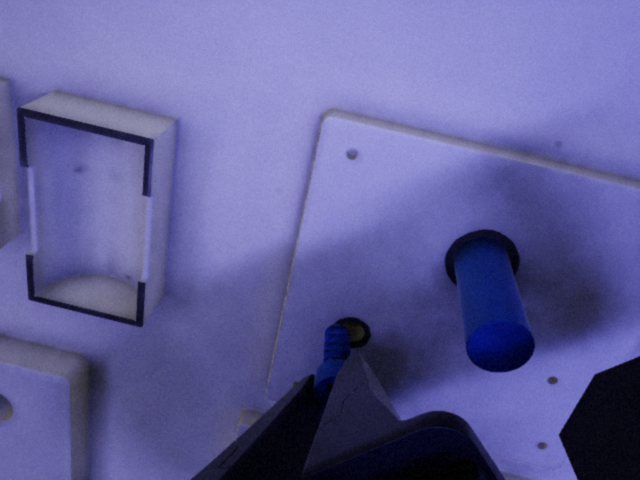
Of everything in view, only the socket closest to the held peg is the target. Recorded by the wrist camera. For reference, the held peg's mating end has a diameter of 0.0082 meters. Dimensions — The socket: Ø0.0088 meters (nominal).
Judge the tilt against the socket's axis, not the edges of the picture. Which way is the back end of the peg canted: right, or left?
It's canted right.
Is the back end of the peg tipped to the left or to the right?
right
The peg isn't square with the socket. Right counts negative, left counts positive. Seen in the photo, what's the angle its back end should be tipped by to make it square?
5°
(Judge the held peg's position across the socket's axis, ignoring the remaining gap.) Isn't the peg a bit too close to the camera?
Yes
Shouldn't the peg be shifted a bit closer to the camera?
No
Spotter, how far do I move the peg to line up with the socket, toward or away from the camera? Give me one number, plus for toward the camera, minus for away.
-1.1 mm
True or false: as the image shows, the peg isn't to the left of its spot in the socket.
False
